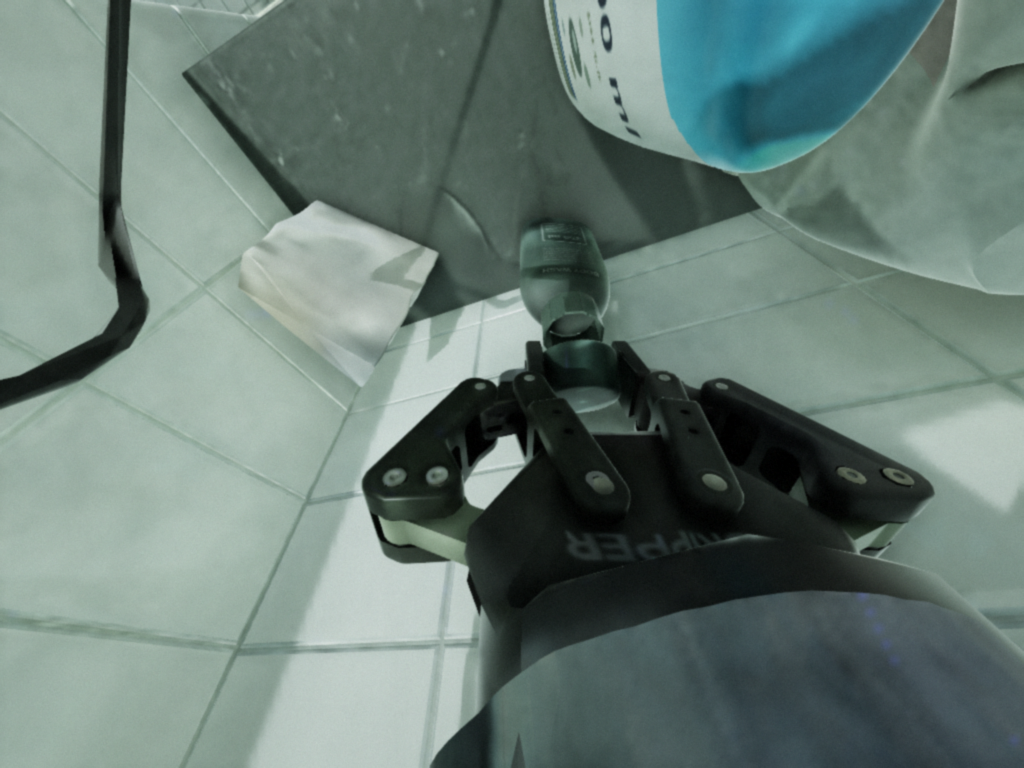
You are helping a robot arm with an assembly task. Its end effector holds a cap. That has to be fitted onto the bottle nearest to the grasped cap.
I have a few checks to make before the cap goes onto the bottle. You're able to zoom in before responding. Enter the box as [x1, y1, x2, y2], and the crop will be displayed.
[480, 270, 630, 420]
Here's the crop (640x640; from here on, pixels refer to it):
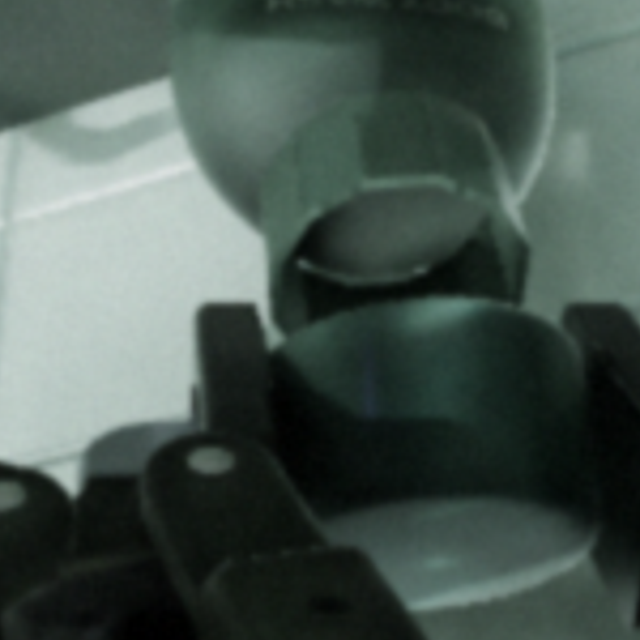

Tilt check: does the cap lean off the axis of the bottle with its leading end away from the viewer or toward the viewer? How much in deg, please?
Toward, 18°

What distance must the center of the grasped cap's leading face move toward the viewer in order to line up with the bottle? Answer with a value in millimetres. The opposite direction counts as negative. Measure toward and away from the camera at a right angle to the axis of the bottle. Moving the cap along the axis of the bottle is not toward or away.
-2

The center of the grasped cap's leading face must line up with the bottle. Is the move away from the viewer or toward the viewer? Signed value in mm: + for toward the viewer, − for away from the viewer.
-2

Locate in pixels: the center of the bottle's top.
(396, 285)

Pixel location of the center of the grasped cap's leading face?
(411, 372)

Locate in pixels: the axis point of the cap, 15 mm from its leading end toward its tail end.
(423, 488)

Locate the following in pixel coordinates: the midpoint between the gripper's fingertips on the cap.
(397, 373)

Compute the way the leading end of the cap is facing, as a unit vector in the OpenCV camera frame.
[0.00, -0.90, 0.43]

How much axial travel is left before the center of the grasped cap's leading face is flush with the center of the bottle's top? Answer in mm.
19 mm

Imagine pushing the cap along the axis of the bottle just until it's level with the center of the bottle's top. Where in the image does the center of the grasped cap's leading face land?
(392, 274)

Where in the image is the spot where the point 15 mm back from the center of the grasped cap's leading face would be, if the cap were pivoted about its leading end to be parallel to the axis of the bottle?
(428, 463)
